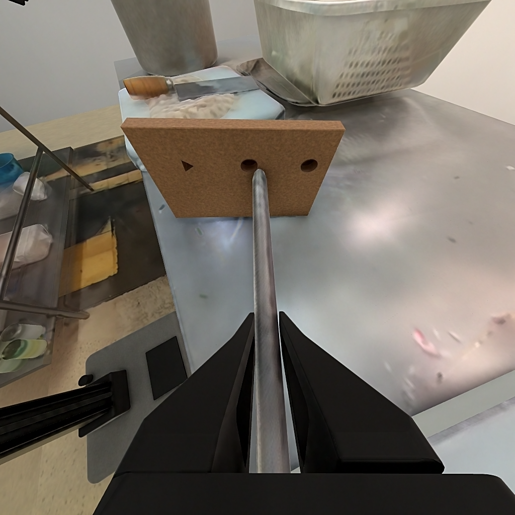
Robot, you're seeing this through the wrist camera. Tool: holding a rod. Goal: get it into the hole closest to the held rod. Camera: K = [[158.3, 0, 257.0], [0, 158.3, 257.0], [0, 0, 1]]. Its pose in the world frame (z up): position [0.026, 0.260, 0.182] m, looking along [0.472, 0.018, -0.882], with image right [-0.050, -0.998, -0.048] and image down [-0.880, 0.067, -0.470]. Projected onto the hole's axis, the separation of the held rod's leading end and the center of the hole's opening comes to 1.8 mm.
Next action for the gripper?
Swing the rod's tail end 4.3° to the near side, pivoting on its leading end. Shift the rod 10.1 mm left and 4.6 mm to the near side. Then push it straight in.

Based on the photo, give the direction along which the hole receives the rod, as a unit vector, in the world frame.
[1.00, 0.00, 0.00]

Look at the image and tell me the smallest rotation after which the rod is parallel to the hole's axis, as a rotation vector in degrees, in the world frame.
[0, 4, 1]

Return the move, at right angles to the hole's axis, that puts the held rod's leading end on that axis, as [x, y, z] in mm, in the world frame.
[0.0, 10.1, 4.6]

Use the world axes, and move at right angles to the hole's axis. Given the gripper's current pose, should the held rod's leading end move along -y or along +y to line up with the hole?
+y

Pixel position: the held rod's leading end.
(259, 170)

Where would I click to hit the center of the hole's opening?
(249, 166)

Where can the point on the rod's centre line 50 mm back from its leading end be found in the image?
(261, 207)

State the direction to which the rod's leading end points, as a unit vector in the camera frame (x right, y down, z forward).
[-0.03, -0.91, 0.40]

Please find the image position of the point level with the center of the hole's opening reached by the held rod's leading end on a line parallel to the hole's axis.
(259, 169)

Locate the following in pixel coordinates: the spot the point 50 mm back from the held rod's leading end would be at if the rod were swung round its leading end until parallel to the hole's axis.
(262, 204)
